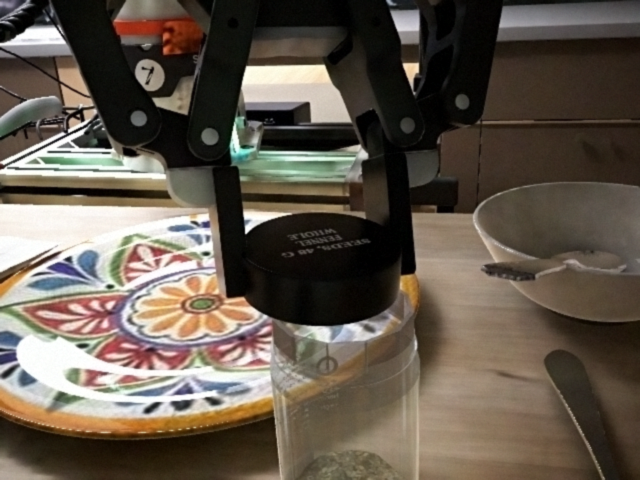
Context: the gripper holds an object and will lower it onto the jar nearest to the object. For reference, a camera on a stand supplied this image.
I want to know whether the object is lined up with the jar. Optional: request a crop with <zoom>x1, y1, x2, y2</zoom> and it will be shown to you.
<zoom>110, 120, 470, 480</zoom>
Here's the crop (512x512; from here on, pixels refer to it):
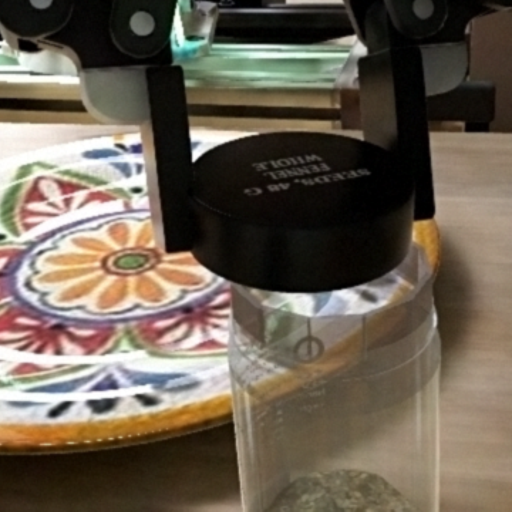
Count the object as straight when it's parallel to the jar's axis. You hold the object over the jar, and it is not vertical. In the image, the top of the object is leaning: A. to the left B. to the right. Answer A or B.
B
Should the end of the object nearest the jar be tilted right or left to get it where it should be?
right
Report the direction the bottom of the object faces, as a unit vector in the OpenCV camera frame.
[-0.01, 0.91, 0.42]
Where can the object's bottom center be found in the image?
(299, 232)
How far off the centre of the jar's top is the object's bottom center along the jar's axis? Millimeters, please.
4.6 mm
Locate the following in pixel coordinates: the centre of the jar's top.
(330, 265)
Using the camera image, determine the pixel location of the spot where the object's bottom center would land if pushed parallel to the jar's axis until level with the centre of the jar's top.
(300, 251)
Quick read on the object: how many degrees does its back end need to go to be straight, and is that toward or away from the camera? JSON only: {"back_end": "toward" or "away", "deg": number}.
{"back_end": "away", "deg": 2}
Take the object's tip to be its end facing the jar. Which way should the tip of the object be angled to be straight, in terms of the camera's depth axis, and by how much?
Toward the camera, 2°
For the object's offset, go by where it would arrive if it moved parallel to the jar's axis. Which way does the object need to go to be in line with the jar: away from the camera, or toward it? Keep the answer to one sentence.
It needs to go toward the camera.
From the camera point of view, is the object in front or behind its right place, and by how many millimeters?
Behind, 6.4 mm
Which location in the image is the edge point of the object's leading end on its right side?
(412, 233)
